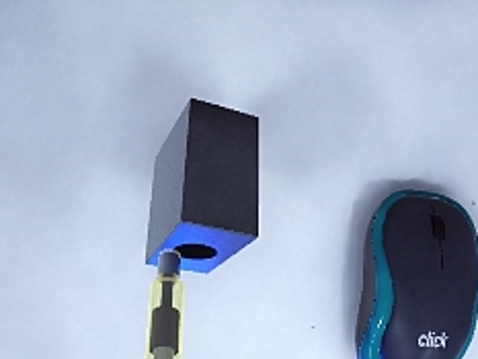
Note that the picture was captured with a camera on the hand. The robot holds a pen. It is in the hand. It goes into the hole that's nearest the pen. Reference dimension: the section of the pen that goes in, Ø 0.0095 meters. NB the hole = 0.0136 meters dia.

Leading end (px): [169, 255]
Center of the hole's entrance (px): [194, 252]
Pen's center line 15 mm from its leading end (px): [166, 298]
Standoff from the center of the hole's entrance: 3 mm
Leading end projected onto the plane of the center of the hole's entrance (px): [170, 245]
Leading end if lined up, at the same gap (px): [194, 261]
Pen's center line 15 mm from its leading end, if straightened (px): [166, 305]
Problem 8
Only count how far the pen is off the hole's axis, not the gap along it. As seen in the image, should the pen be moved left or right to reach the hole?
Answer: Right
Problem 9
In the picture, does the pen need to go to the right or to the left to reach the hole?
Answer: It needs to go to the right.
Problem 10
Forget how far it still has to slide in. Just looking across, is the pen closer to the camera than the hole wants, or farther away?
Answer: closer
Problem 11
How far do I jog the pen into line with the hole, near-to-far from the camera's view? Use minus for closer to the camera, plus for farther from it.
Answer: +5 mm
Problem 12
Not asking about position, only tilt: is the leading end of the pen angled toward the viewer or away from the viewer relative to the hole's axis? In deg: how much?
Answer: 18° away
